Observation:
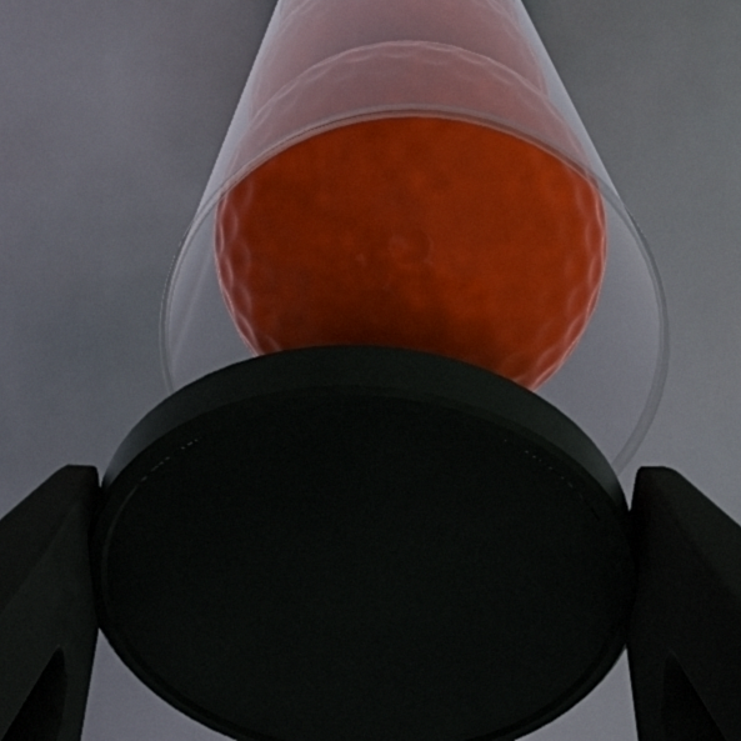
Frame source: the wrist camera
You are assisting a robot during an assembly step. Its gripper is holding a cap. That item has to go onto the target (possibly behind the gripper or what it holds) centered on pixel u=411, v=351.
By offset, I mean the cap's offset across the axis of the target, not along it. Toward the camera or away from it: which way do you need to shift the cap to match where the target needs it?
Toward
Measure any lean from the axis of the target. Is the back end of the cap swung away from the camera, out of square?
Yes
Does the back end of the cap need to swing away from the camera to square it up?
No
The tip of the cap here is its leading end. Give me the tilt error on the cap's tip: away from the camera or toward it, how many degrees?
Toward the camera, 13°
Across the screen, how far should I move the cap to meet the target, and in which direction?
4.6 mm to the right
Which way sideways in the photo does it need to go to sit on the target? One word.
right
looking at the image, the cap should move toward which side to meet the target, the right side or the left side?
the right side
